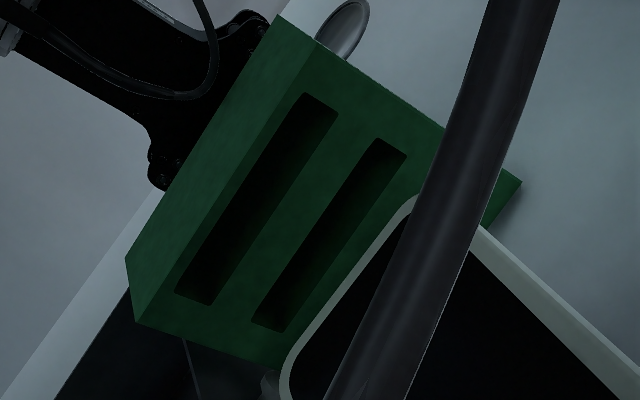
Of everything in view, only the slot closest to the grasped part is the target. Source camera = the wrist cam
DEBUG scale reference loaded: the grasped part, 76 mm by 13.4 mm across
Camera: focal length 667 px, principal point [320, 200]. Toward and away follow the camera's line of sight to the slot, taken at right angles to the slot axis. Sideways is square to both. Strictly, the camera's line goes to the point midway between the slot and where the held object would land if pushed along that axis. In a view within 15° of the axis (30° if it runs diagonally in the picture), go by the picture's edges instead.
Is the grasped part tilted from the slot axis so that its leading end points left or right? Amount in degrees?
Right, 1.9 degrees

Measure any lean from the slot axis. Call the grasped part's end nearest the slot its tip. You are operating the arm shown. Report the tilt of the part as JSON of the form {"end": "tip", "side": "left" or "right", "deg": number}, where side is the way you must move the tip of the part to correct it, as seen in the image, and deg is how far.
{"end": "tip", "side": "left", "deg": 1.9}

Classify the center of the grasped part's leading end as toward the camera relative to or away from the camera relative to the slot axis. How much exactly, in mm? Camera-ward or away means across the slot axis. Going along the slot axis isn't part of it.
0 mm

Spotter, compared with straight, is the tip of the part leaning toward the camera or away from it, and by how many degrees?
Away from the camera, 4.5°

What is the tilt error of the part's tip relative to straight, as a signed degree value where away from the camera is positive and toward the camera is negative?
+4.5°

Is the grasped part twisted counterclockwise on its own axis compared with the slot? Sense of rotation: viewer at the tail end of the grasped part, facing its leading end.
No

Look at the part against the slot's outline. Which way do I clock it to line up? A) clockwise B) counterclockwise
B

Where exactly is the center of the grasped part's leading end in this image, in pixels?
[359, 287]

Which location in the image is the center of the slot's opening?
[326, 239]

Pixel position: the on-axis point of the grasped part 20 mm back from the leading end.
[382, 324]

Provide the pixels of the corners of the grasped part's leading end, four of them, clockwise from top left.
[407, 195], [438, 215], [315, 373], [282, 358]

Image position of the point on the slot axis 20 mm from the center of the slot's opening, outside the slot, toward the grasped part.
[348, 270]

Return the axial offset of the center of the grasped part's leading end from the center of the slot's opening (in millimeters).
29 mm

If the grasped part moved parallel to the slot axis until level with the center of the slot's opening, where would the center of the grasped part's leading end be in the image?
[326, 241]
